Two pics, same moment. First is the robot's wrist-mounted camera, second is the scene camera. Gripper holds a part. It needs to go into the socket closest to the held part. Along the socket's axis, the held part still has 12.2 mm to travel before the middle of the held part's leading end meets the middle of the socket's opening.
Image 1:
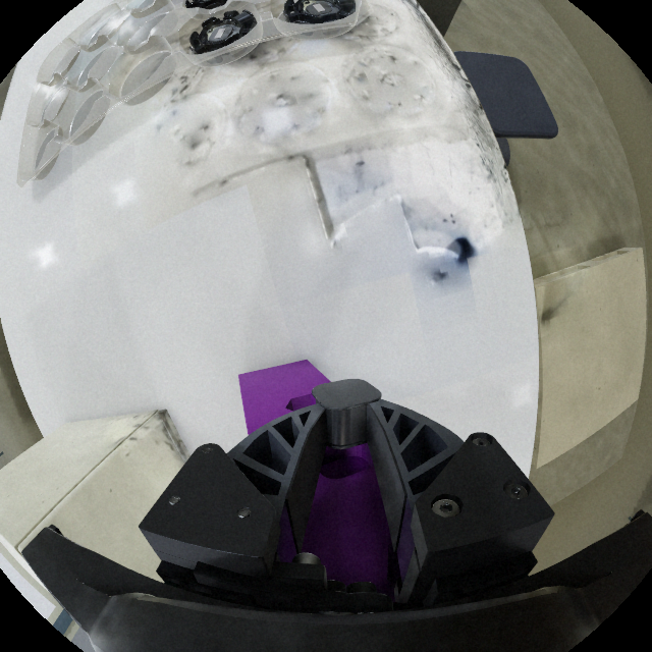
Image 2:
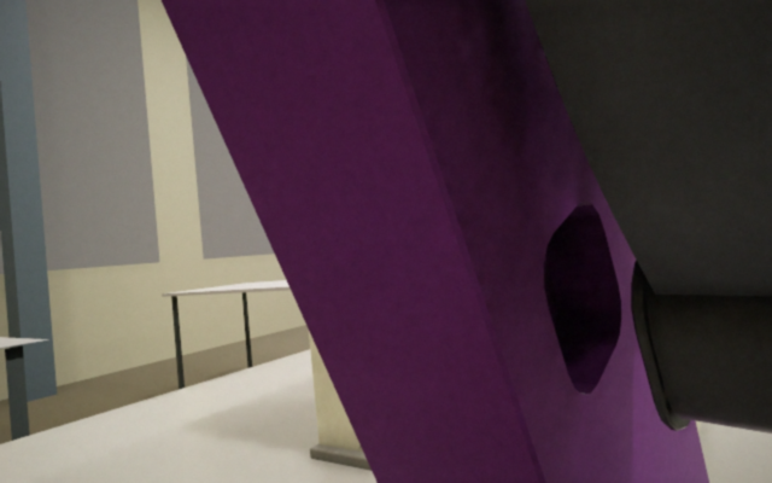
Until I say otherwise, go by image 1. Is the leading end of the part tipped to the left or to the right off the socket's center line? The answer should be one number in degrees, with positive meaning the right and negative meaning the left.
-4
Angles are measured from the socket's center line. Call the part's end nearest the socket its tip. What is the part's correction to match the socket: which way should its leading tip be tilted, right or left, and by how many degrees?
Right, 4 degrees
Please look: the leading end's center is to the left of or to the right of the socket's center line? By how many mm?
3 mm right
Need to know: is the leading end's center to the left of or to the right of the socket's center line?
Right
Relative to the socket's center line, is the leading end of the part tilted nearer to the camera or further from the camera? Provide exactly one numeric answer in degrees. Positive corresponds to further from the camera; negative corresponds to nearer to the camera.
-1
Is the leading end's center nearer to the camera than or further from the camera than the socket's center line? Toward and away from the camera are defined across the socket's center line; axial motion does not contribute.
Further
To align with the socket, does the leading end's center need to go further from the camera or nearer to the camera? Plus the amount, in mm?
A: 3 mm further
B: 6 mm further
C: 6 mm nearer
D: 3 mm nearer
D
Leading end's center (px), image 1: (347, 432)
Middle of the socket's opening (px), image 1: (343, 456)
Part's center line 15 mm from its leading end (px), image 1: (346, 403)
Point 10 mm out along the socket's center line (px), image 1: (341, 440)
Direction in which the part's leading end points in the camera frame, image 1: [0.06, 0.98, 0.19]
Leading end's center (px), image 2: (666, 314)
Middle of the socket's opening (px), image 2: (587, 294)
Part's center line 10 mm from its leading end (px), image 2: (749, 317)
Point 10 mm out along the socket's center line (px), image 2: (653, 293)
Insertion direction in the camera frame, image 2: [-0.74, 0.08, 0.67]
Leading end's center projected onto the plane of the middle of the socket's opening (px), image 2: (582, 313)
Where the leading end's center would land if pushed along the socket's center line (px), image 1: (349, 452)
